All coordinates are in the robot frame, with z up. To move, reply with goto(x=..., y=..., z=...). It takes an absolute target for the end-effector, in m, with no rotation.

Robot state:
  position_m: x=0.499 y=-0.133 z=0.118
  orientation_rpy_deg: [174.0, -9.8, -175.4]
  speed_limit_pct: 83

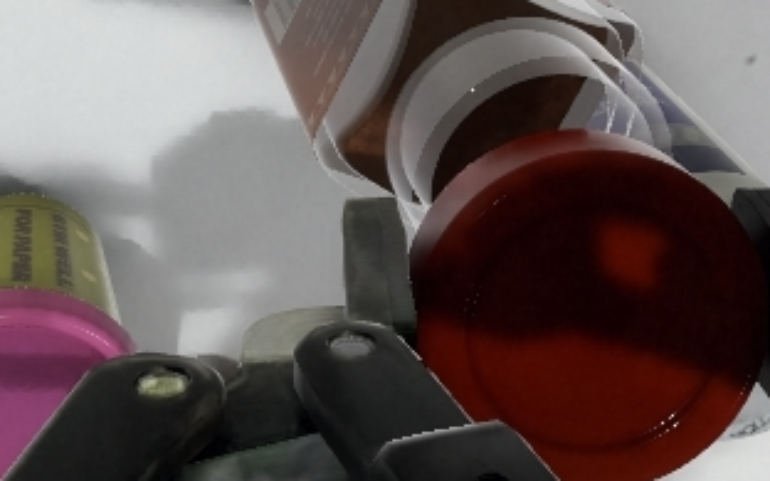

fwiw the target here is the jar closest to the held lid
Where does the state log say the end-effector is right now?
x=0.499 y=-0.133 z=0.118
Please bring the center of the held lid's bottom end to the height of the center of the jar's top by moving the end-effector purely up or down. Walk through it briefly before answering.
Now at x=0.499 y=-0.133 z=0.118
Move by x=0.000 y=0.000 z=-0.014
x: 0.499 + 0.000 = 0.499
y: -0.133 + 0.000 = -0.133
z: 0.118 - 0.014 = 0.104
Answer: goto(x=0.499, y=-0.133, z=0.104)
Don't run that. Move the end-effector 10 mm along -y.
goto(x=0.499, y=-0.143, z=0.118)
